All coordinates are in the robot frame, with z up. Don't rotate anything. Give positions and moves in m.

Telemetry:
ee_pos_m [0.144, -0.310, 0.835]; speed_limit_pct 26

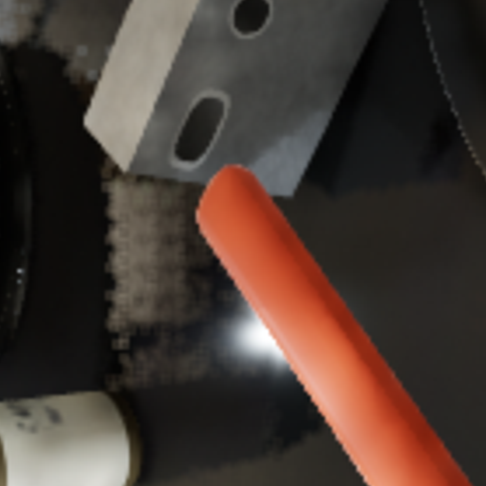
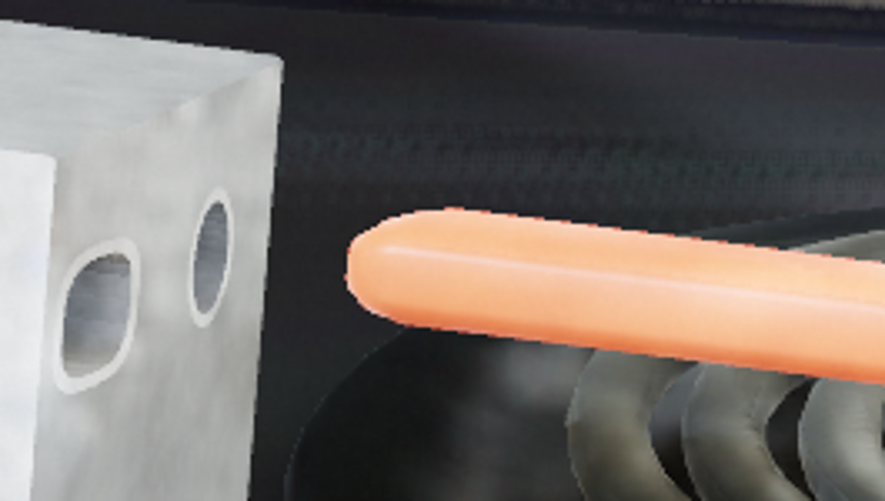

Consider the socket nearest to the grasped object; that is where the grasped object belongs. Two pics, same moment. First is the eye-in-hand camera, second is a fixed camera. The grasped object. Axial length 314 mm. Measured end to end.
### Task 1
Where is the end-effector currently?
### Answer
[0.144, -0.310, 0.835]
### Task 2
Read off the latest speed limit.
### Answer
26%
